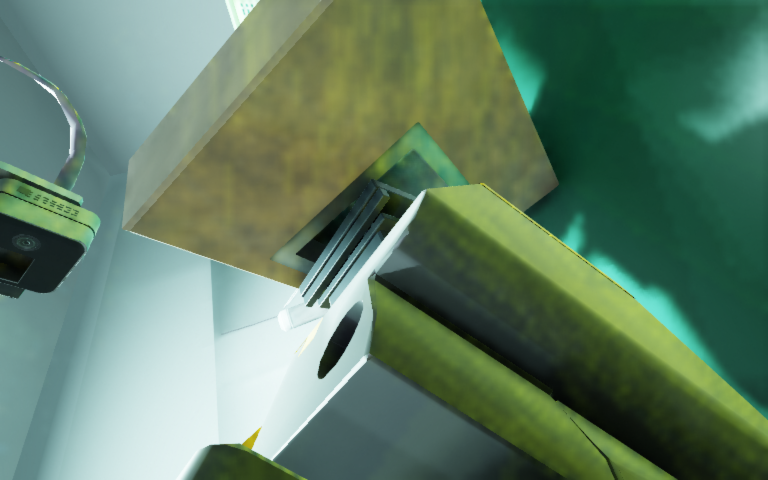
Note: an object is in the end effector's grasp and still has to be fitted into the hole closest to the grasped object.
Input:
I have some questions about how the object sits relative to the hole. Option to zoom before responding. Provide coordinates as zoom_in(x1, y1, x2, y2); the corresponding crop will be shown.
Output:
zoom_in(220, 50, 550, 380)
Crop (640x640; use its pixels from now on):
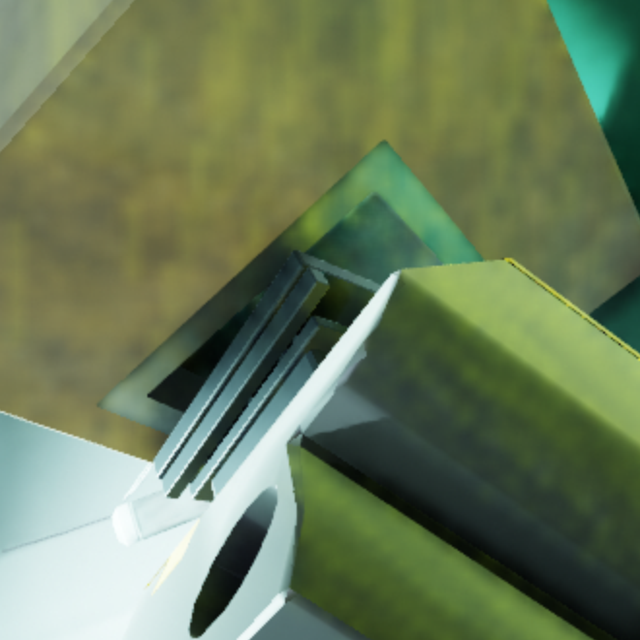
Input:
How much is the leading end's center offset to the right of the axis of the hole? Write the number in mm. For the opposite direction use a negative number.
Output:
-4.3
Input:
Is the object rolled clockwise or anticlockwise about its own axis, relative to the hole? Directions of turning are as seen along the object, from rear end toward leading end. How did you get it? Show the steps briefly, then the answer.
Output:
Across its leading end, its midline runs from (266, 479) to (410, 295)
Matched to the hole, that would run from (241, 472) to (433, 310)
So it's rolled about 16° anticlockwise
Answer: Anticlockwise
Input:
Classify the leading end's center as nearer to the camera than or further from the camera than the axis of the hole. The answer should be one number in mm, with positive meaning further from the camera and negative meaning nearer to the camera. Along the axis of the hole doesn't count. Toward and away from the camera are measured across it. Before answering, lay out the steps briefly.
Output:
Leading end at (332, 395), hole at (342, 359)
Gap along the axis ≈ 4.1 mm
Pushed straight in, it lands at (323, 377)
Its miss has a component of 6.8 px further from the camera
Scale that way ≈ 3.58 px/mm
Offset = 6.8 / 3.58 = 1.9 mm
Answer: 1.9
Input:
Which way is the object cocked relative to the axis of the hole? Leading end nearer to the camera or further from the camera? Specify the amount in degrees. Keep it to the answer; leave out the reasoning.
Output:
Further, 5°
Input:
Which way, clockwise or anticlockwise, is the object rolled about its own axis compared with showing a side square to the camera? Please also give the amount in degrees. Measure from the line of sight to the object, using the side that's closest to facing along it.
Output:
Anticlockwise, 36°
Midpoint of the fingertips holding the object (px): (399, 494)
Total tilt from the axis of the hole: 5°
